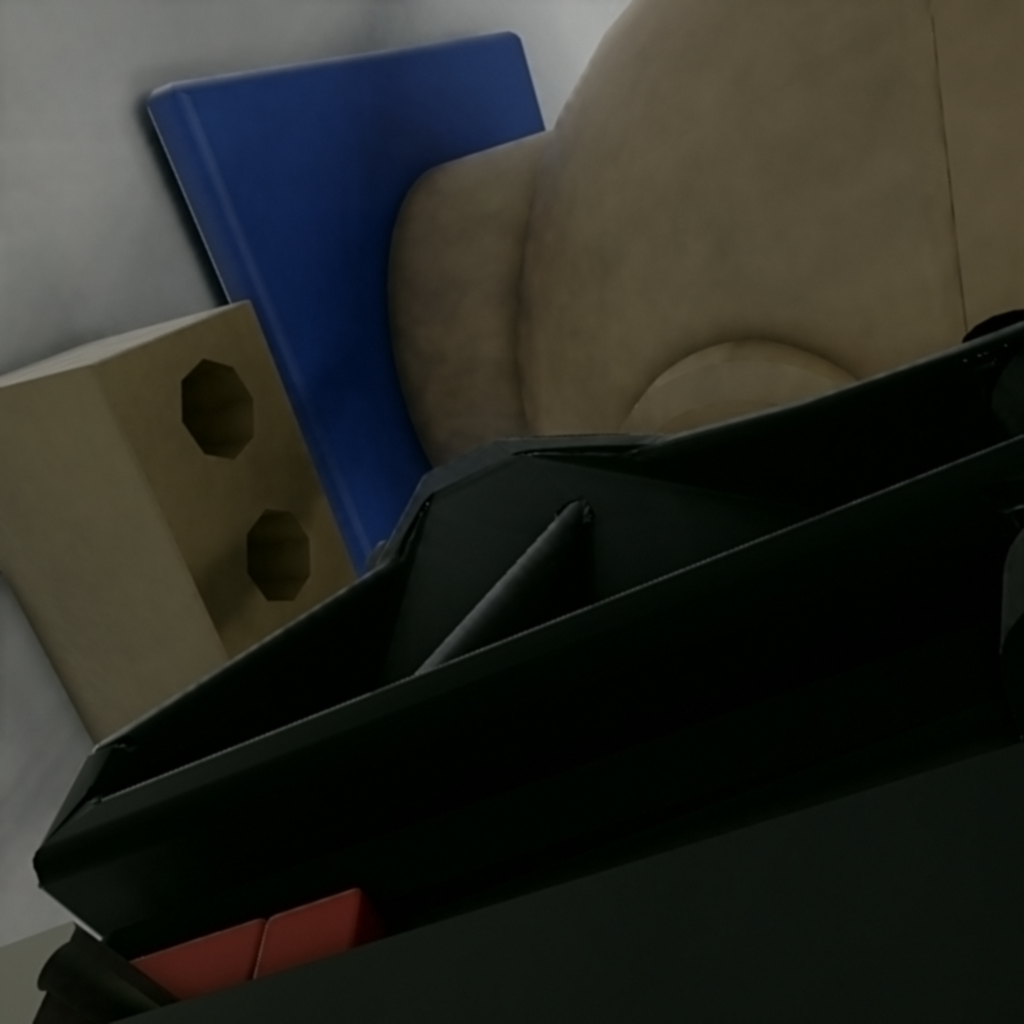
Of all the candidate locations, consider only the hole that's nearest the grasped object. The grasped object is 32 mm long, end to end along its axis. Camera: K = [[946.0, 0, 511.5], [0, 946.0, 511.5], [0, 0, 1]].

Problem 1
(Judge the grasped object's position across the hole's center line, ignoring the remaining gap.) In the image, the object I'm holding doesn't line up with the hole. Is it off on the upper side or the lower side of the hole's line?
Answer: lower
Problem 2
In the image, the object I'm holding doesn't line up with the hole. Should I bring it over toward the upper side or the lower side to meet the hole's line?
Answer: upper
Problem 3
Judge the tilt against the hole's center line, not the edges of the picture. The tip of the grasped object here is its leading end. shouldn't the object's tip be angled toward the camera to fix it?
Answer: yes
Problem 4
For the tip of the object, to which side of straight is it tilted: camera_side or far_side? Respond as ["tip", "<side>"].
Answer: ["tip", "far_side"]
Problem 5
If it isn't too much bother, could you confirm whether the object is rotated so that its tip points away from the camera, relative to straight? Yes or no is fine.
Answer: Yes
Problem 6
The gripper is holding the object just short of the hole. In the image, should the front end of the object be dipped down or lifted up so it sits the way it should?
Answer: up
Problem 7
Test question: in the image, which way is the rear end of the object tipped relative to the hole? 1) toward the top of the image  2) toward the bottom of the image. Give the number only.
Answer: 1
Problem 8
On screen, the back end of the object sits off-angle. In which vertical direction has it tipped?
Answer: Up
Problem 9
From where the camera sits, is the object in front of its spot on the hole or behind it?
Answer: behind
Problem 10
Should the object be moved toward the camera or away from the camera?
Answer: toward the camera
